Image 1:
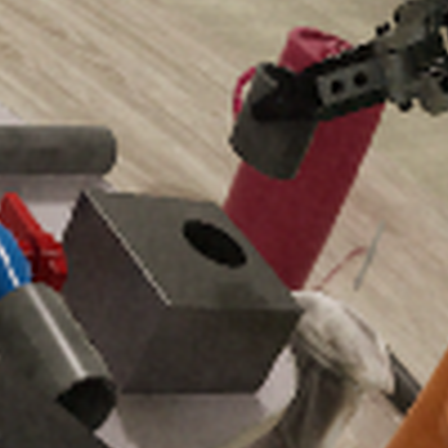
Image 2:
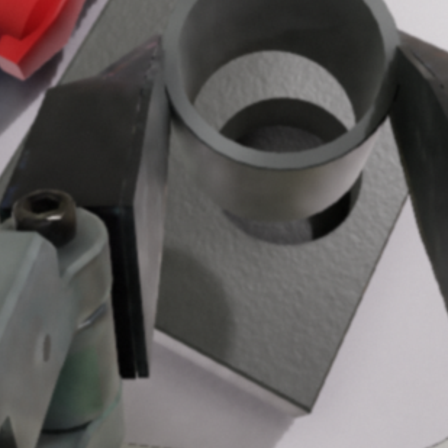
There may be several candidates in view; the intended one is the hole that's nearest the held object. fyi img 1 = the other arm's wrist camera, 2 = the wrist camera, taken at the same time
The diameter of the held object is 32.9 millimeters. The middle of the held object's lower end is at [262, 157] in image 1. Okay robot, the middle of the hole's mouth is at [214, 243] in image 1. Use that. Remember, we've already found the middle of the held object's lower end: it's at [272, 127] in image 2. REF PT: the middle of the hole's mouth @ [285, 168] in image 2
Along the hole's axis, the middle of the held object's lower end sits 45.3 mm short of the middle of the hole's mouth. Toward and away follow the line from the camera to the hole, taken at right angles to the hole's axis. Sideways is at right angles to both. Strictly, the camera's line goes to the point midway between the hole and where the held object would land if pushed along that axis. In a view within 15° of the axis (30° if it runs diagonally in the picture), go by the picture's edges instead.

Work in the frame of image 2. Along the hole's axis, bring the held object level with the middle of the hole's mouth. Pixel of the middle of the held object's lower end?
[262, 194]
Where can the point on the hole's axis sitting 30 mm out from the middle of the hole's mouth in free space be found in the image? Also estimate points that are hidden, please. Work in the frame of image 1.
[242, 181]
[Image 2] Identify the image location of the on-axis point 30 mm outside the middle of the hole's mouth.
[294, 124]
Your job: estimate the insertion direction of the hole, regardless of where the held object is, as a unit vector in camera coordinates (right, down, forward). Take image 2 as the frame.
[0.06, 0.37, 0.93]
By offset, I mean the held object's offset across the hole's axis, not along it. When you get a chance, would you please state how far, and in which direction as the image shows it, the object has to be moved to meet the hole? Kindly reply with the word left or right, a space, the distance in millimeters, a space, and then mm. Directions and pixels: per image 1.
left 4 mm
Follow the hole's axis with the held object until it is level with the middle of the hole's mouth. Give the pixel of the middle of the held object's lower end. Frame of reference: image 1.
[219, 253]
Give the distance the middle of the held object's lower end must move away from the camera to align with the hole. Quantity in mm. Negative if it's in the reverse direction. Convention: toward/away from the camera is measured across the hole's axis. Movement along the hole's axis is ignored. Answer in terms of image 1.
6
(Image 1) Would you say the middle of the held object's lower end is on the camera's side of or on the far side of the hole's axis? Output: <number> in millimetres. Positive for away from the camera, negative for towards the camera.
-6
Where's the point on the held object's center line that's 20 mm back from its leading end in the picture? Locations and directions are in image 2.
[276, 86]
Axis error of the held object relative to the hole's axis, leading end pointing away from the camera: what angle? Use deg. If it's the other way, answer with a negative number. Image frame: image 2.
1
